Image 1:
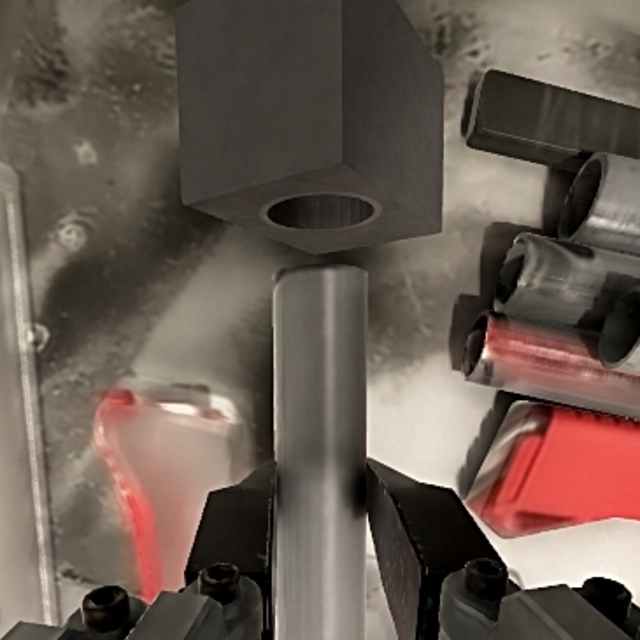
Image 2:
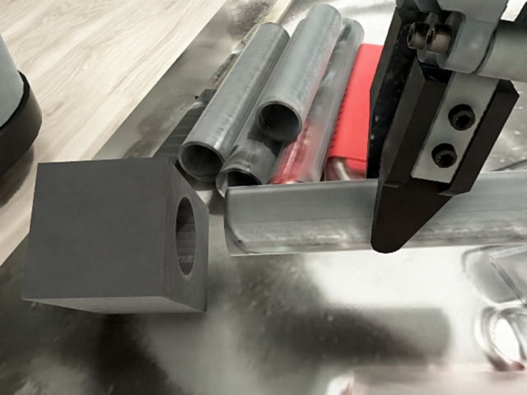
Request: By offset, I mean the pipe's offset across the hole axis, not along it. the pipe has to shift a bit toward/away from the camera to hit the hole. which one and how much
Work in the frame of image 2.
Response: away, 4.7 mm
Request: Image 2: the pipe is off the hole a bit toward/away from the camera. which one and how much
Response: toward, 4.7 mm
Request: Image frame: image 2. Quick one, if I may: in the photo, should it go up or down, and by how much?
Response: Down, 4.2 mm
